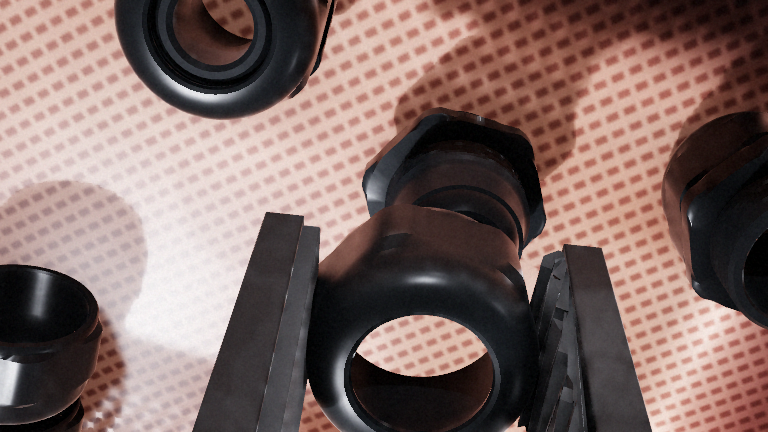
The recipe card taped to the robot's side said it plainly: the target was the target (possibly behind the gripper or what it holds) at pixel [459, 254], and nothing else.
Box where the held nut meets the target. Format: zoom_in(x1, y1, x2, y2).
zoom_in(240, 112, 560, 432)
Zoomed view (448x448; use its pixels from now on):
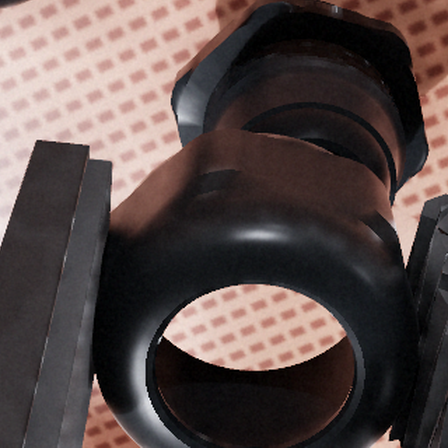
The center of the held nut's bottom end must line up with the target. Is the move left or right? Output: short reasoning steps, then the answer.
Leading end at (253, 263), target at (307, 199)
Gap along the axis ≈ 18.4 mm
Pushed straight on, it lands at (253, 199)
Its miss has a component of 53.8 px left
Scale that way ≈ 6.81 px/mm
Offset = 53.8 / 6.81 = 7.9 mm
Answer: Right
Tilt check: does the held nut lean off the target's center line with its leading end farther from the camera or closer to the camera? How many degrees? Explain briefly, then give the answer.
If it were straight, the held nut would be seen about 31° from end-on
It's seen about 29° from end-on
Its back end leans 31 - 29 = 2° closer to the camera, so its leading end points farther from the camera
Answer: 2° farther
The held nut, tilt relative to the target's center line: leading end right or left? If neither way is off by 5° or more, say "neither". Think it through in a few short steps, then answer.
Leading end at (253, 263)
20 mm back along its center line: (254, 344)
If it were straight, that would be at (254, 349)
The difference has a component of 0.5 px right
At about 8.47 px/mm, that's 0.5 / 8.47 = 0.1 mm
Its back end leans asin(0.1 / 20) = 0° that way
Answer: neither
